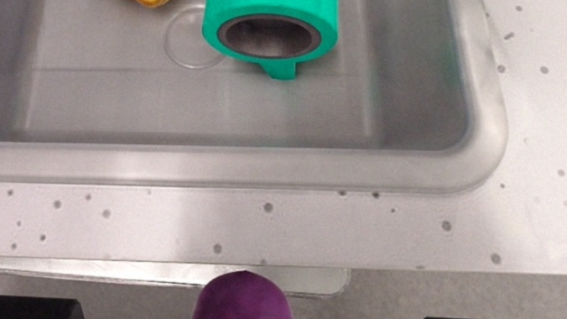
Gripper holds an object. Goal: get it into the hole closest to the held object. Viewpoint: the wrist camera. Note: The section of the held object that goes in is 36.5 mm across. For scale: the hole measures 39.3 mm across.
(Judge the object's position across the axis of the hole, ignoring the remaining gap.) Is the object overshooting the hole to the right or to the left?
left
